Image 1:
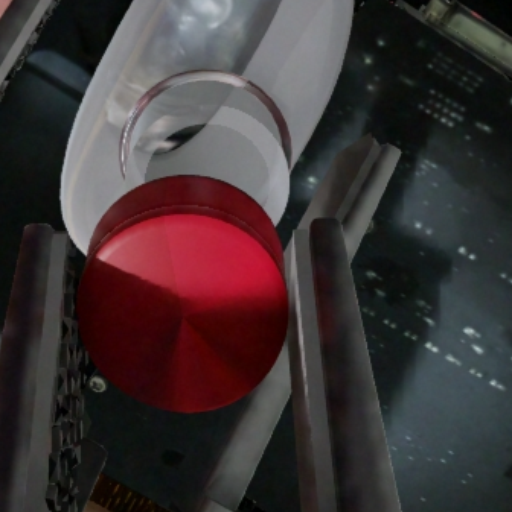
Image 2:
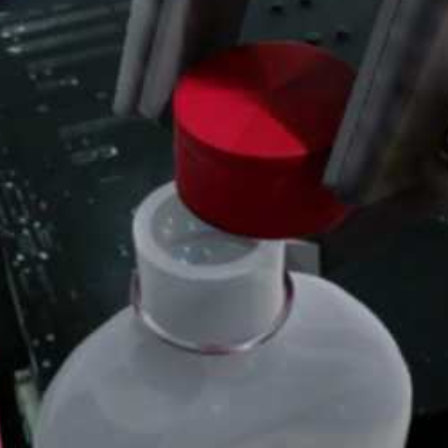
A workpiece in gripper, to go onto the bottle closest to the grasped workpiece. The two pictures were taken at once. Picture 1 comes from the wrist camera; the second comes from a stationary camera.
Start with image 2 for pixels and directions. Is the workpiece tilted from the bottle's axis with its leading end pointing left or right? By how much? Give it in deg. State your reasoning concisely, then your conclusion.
Leading end at (265, 174)
10 mm back along its center line: (267, 130)
If it were straight, that would be at (266, 130)
The difference has a component of 1.0 px right
At about 6.45 px/mm, that's 1.0 / 6.45 = 0.2 mm
Its back end leans asin(0.2 / 10) = 1° that way, so its leading end points left
So: Left, 1°
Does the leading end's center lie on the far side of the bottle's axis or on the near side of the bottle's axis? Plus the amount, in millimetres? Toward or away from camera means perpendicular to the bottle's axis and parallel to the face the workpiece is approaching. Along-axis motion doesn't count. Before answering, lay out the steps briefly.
Image 2: leading end at (265, 174), bottle at (206, 224)
Image 1: leading end at (186, 270), bottle at (206, 184)
Let g be the gap along the axis, d the offset away from image 2's camera, and s the offset to the right in image 2
s ≈ 9.8 mm
In image 2 it looks 8.1 mm out along the axis: 0.7 g + 0.72 d - 0.03 s = 8.1
In image 1 it looks -3.8 mm across the axis (right is positive): 0.53 d - 0.85 s = -3.8
Solving: g = 3.2 mm, d = 8.5 mm
So: Far side, 8.5 mm
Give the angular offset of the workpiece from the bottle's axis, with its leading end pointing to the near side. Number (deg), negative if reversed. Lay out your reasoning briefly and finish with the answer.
If it were straight, the workpiece would be seen about 47° from end-on
It's seen about 47° from end-on
Its back end leans 47 - 47 = 0°
So: 0
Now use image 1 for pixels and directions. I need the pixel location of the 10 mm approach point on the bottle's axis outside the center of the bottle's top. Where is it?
(207, 204)
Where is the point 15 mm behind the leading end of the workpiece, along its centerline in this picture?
(183, 308)
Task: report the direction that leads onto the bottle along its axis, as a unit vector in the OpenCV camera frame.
[0.04, -0.27, 0.96]
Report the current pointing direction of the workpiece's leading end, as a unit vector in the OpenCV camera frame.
[0.06, -0.27, 0.96]
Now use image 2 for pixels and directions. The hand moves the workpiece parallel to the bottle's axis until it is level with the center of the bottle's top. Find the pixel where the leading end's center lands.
(265, 188)
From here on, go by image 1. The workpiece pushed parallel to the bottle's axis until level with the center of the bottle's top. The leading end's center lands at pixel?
(186, 262)
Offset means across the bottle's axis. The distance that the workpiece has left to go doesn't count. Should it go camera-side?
Yes.
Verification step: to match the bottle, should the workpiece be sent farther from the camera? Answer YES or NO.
NO
